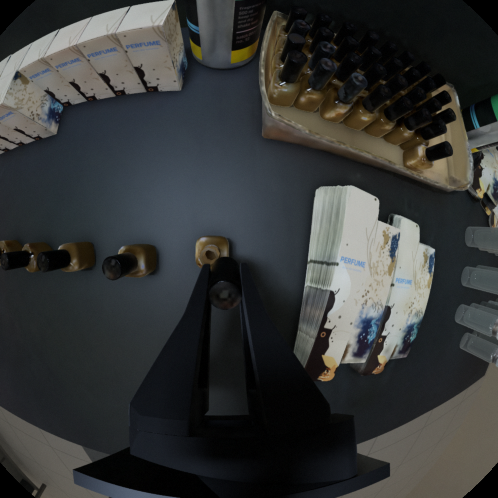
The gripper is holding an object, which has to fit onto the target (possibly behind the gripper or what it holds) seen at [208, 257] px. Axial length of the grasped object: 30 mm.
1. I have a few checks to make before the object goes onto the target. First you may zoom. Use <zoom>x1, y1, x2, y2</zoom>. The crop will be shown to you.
<zoom>160, 220, 260, 320</zoom>
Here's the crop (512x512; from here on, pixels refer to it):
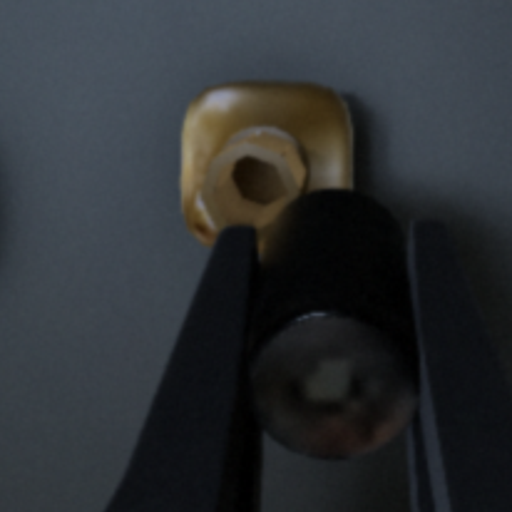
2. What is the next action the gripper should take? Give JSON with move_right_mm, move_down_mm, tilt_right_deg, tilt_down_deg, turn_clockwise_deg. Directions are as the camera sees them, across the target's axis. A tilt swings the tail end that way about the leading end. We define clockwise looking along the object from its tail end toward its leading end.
{"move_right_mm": -10.1, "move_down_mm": -5.4, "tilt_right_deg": 0, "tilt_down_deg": -14, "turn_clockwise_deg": 0}
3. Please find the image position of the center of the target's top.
(248, 193)
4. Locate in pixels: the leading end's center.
(334, 252)
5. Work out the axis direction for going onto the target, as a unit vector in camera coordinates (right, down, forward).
[-0.10, -0.07, 0.99]
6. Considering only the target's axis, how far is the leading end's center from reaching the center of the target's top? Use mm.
Can't tell exactly when looking along the axis: probably 7 to 22 mm. A side view would help.
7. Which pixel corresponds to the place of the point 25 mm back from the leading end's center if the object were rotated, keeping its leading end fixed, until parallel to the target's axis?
(334, 298)
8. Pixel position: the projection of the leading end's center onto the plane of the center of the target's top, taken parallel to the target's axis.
(335, 238)
